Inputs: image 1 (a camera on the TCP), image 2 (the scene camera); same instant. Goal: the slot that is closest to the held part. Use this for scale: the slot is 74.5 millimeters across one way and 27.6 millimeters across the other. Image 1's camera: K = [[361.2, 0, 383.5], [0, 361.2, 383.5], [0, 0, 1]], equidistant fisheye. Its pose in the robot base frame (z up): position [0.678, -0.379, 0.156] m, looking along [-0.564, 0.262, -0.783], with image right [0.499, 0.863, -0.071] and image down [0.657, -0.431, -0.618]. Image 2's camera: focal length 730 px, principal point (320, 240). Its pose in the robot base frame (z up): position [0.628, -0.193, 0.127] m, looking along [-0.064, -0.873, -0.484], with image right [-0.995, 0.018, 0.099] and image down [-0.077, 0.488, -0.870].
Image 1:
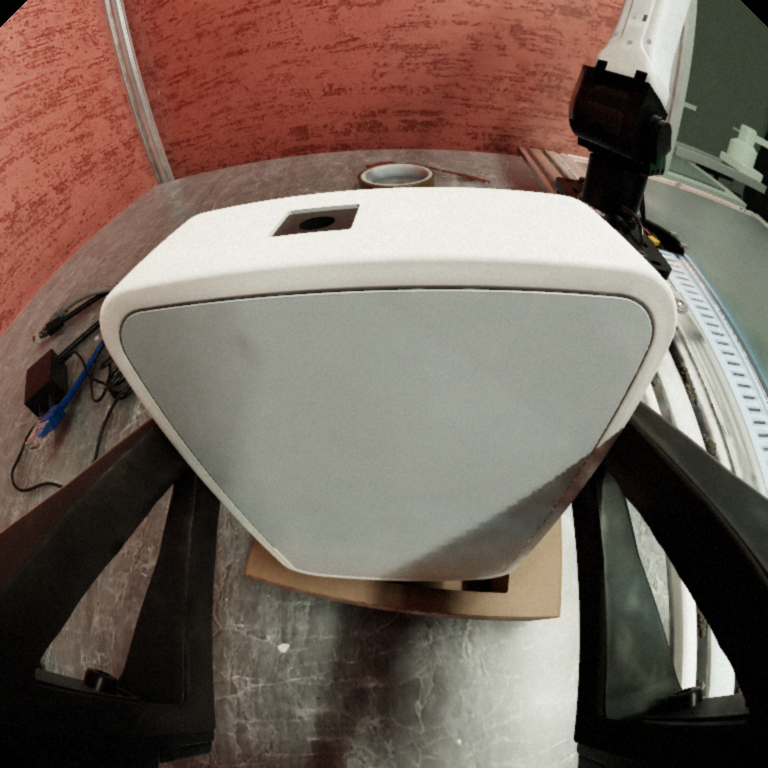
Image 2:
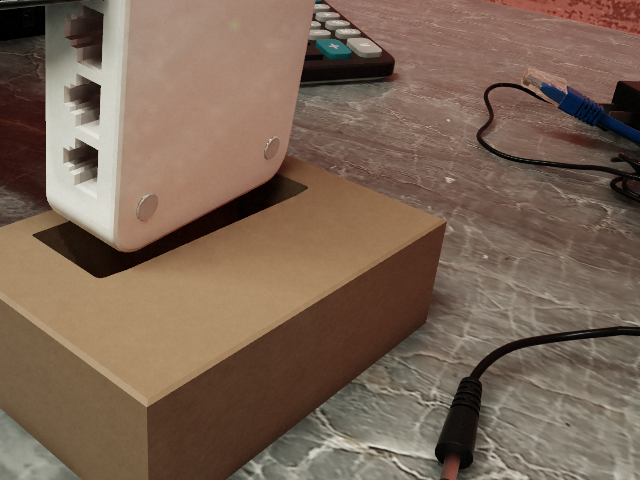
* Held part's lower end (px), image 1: (399, 549)
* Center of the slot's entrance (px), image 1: (400, 543)
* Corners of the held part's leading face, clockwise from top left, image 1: (312, 515), (489, 517), (494, 579), (303, 575)
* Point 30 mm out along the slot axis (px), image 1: (397, 517)
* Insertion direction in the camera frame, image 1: [0.07, 0.62, 0.78]
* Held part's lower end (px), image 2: (177, 197)
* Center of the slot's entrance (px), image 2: (185, 209)
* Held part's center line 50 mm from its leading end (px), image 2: (197, 12)
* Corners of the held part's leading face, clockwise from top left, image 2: (59, 219), (217, 150), (275, 179), (125, 258)
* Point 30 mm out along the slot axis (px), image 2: (186, 101)
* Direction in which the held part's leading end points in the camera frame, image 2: [-0.19, 0.83, 0.53]
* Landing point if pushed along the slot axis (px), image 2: (177, 206)
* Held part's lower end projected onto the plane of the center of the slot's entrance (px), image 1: (399, 551)

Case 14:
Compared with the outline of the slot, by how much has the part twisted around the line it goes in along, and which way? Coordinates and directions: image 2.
Anticlockwise, 7°.

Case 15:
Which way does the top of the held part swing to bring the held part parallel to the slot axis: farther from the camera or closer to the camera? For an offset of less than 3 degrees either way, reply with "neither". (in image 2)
Farther

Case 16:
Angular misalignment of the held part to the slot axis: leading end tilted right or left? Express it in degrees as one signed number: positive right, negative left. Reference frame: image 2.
-5

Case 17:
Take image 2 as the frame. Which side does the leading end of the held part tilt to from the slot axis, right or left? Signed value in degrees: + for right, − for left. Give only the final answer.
-5

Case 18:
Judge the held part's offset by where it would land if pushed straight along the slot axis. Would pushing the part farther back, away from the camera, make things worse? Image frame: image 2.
Yes

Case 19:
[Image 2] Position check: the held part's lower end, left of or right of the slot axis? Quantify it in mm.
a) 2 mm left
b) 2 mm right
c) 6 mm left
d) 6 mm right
a

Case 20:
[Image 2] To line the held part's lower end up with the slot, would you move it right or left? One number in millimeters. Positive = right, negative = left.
2

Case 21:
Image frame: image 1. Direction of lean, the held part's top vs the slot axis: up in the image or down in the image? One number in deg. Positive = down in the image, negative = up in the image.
-6

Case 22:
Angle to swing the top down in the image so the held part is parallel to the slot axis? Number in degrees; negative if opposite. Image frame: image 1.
6
